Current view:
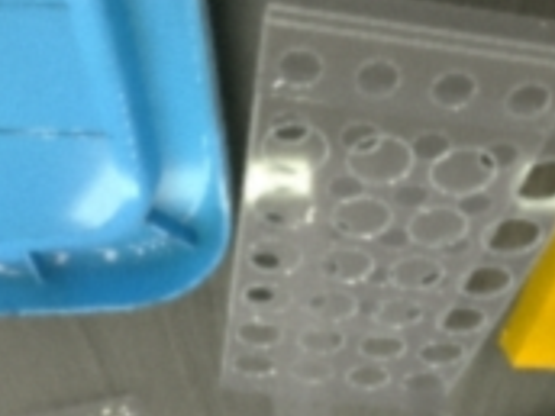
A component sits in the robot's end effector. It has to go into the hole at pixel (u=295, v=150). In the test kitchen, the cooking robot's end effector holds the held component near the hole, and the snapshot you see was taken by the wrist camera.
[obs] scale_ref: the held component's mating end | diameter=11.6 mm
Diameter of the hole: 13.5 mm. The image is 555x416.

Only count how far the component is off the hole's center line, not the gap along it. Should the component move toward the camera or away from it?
toward
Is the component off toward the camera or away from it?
away
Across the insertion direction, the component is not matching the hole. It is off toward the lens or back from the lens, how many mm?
Back from the lens, 10 mm.
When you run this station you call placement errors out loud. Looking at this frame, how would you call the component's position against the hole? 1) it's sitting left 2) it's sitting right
2
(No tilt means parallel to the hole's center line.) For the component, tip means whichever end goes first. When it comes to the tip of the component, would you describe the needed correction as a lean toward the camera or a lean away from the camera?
Away
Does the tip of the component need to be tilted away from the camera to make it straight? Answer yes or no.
yes
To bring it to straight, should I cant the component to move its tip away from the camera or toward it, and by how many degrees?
Tip away from the camera, 16°
